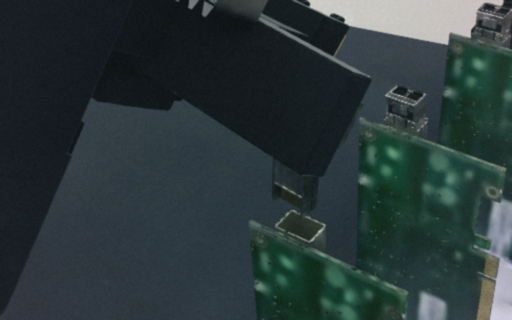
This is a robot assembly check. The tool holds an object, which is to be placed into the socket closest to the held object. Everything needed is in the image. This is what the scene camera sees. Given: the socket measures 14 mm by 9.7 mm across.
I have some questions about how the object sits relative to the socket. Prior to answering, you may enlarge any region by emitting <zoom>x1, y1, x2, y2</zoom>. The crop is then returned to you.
<zoom>220, 130, 350, 260</zoom>
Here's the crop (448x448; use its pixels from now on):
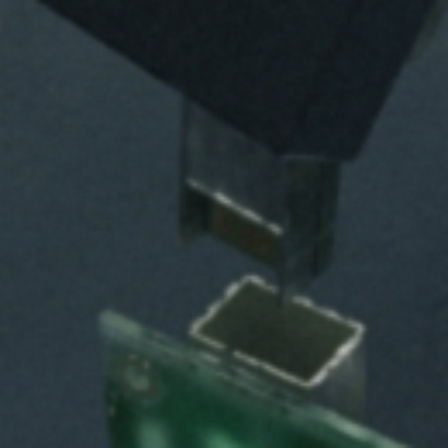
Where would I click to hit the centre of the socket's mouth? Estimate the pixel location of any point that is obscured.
(276, 331)
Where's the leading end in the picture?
(253, 260)
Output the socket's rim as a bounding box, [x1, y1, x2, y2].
[192, 279, 361, 385]
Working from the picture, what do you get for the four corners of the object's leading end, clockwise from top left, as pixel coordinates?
(174, 252), (226, 208), (334, 269), (282, 315)
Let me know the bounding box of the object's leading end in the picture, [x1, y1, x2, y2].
[174, 208, 334, 315]
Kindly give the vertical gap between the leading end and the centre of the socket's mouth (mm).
7.9
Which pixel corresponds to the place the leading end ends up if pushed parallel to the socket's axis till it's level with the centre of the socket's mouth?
(256, 319)
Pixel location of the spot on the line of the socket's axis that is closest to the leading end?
(274, 272)
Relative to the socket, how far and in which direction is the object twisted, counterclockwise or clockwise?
It's twisted 3° clockwise.
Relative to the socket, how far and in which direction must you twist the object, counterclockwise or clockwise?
Twist it 3° counterclockwise.
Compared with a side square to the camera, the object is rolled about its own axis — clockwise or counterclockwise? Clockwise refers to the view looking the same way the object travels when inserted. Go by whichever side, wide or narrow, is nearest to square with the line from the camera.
Clockwise
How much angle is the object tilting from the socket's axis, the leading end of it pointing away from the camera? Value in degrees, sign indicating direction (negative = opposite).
3
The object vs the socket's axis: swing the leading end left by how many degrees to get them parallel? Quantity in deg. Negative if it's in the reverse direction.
-4
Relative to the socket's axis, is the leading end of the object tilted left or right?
Left
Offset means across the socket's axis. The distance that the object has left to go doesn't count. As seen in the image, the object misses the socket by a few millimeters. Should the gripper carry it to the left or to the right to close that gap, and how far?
To the right, 2.0 mm
